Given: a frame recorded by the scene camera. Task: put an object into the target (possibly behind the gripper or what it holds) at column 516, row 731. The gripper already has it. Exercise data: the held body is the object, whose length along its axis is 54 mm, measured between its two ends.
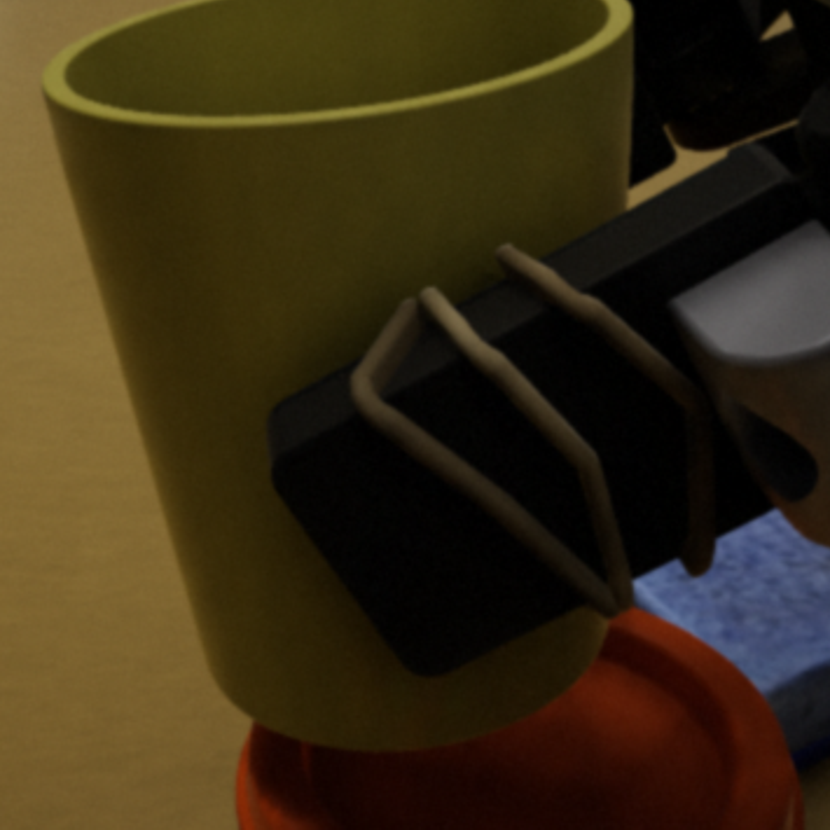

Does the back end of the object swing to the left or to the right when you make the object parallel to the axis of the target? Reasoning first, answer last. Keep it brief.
Bottom at (405, 621)
50 mm back along its center line: (340, 80)
If it were straight, that would be at (400, 77)
The difference has a component of 60.2 px to the left
At about 12.92 px/mm, that's 60.2 / 12.92 = 4.7 mm
Its back end leans asin(4.7 / 50) = 5° that way, so its bottom points to the right
Final answer: right
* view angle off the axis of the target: 51 degrees
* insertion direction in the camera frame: [0.02, 0.92, 0.38]
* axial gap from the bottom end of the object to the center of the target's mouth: 11.9 mm
